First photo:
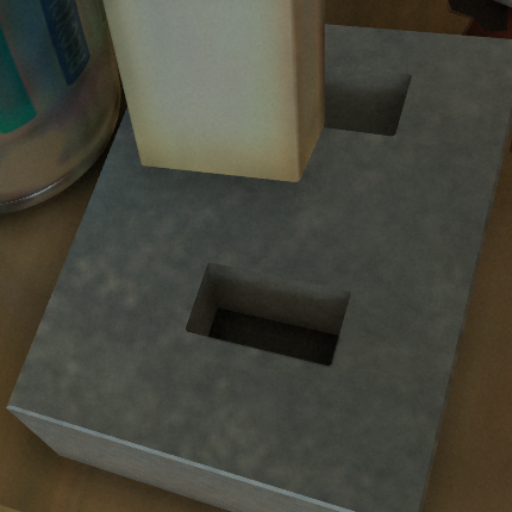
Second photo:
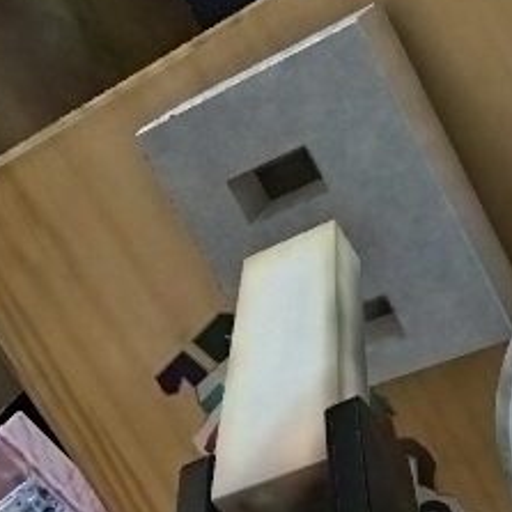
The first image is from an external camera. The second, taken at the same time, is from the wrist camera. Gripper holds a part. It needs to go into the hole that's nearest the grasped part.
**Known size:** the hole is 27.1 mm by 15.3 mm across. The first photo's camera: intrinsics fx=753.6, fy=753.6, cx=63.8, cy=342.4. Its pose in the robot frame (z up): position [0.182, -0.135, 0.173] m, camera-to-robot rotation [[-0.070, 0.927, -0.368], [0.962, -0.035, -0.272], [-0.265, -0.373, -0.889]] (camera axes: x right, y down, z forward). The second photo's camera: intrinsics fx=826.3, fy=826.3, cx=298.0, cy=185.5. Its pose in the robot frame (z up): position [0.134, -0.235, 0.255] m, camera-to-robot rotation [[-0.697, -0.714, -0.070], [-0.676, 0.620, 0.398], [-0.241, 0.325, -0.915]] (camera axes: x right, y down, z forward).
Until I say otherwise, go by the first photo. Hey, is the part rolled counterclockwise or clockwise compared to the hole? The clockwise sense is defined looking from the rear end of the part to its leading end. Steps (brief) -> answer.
Across its leading end, its midline runs from (156, 139) to (313, 153)
Matched to the hole, that would run from (156, 140) to (313, 151)
So it's rolled about 2° clockwise
=> clockwise
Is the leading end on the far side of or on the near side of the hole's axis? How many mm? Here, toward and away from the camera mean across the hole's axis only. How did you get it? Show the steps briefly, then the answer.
The first photo: leading end at (231, 146), hole at (266, 311)
The second photo: leading end at (301, 259), hole at (276, 186)
Let g be the gap along the axis, d the offset away from the first photo's camera, and s the offset to the right in the first photo
s ≈ -3.4 mm
In the first photo it looks 27.1 mm out along the axis: 0.41 g + 0.91 d + 0.03 s = 27.1
In the second photo it looks 16.6 mm across the axis (right is positive): 1.0 d - 0.07 s = 16.6
Solving: g = 30.0 mm, d = 16.4 mm
=> 16.4 mm to the far side
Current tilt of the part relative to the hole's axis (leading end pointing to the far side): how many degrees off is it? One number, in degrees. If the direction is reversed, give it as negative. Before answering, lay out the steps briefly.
Leading end at (231, 146)
20 mm back along its center line: (217, 32)
If it were straight, that would be at (221, 58)
The difference has a component of 29.7 px to the far side
At about 5.54 px/mm, that's 29.7 / 5.54 = 5.4 mm
Its rear end leans asin(5.4 / 20) = 16° that way, so its leading end points to the near side
=> -16
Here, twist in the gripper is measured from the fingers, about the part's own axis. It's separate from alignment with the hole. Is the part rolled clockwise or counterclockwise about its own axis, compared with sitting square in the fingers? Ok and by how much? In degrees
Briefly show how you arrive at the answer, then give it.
Across its leading end, its midline runs from (156, 139) to (313, 153)
Square in the fingers, that would run from (156, 140) to (313, 152)
So it's rolled about 1° clockwise
=> 1° clockwise
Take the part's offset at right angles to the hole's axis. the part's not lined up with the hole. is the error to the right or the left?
to the left
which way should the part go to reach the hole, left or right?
right
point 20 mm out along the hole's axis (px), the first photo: (263, 261)
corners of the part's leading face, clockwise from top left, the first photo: (172, 113), (326, 123), (299, 184), (140, 167)
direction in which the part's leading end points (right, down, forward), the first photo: [0.26, 0.61, 0.75]
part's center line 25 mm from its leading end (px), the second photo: (299, 321)
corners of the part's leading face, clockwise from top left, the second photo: (243, 258), (334, 217), (360, 260), (270, 299)
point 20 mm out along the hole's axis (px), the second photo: (256, 210)
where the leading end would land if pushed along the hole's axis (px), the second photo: (326, 217)
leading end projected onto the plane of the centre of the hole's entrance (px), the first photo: (241, 237)
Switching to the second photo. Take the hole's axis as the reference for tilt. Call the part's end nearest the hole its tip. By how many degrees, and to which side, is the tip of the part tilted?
12° to the left
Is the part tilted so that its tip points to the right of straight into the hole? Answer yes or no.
no
